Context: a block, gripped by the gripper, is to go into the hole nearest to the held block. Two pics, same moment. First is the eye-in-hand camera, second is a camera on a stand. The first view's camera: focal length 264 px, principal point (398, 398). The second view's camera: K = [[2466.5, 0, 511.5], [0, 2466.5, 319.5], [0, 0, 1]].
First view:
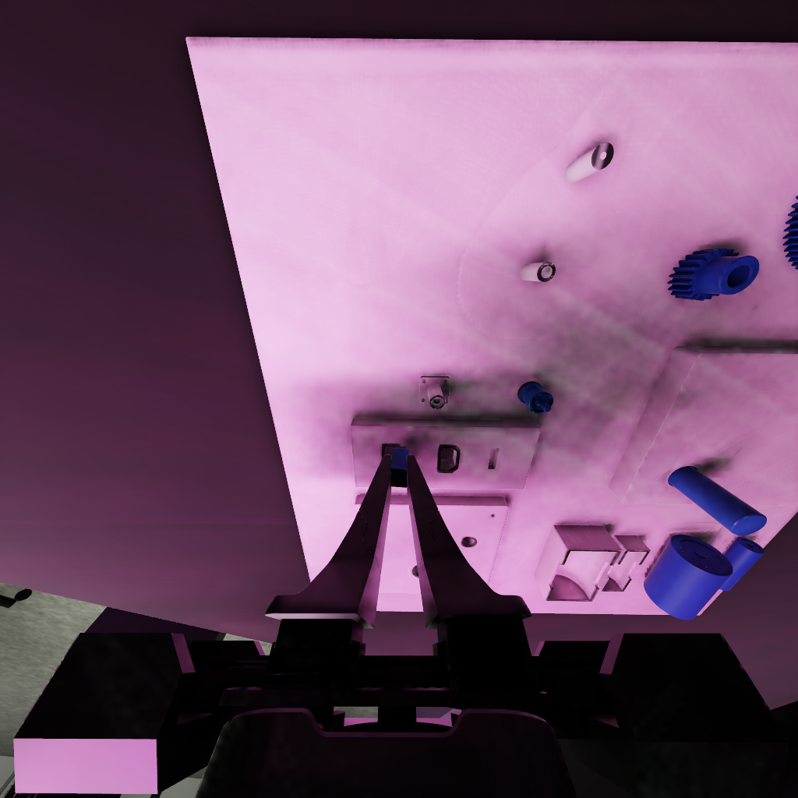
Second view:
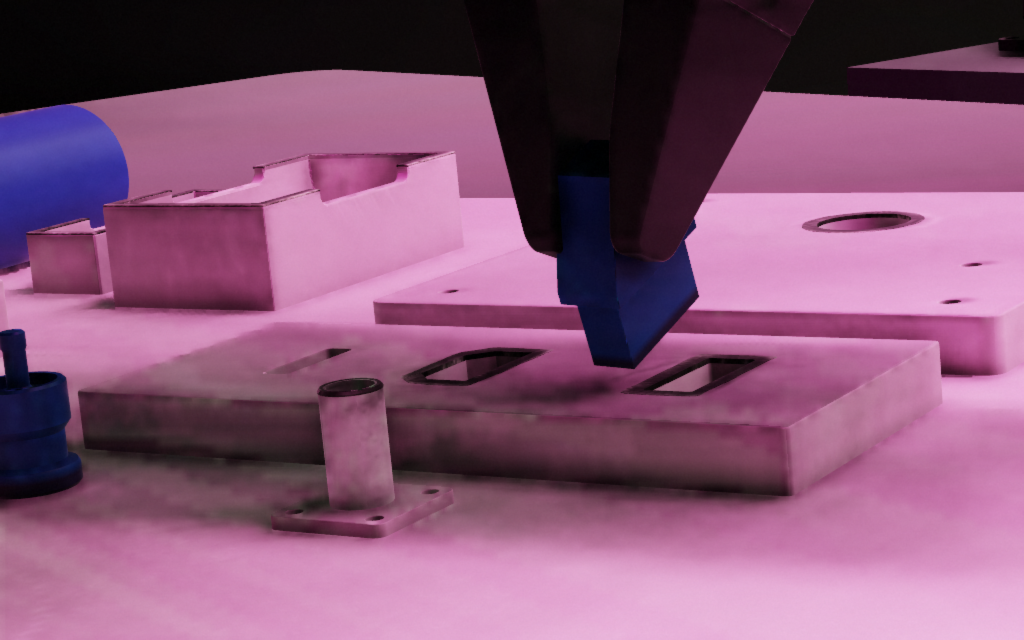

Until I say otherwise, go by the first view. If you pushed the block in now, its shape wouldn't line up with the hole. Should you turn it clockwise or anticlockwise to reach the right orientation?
Turn it anticlockwise.
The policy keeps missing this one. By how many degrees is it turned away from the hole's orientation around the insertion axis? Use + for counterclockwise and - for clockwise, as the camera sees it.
-4°
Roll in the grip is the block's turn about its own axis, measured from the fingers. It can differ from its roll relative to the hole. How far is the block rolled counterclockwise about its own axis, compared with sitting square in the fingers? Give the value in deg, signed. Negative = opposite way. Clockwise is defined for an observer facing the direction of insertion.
-5
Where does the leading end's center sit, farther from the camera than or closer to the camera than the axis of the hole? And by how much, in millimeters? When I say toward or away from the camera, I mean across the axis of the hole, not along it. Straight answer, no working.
closer, 3.9 mm
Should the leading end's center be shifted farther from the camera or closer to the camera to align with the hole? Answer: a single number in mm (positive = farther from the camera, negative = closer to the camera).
+3.9
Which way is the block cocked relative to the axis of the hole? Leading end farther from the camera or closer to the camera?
farther
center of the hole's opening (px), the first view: (390, 458)
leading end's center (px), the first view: (399, 460)
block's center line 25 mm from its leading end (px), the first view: (398, 476)
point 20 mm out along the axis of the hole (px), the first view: (389, 480)
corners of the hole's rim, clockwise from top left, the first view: (384, 446), (396, 446), (396, 470), (385, 470)
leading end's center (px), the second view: (647, 330)
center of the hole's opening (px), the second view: (700, 374)
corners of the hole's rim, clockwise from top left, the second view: (641, 390), (708, 357), (757, 359), (692, 392)
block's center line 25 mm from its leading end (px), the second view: (603, 168)
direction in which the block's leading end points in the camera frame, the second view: [0.25, 0.85, 0.47]
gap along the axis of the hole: 6.8 mm
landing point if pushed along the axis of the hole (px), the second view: (651, 379)
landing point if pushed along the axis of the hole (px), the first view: (399, 453)
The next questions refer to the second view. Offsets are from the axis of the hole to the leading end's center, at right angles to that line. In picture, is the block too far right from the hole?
No
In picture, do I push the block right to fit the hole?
Yes
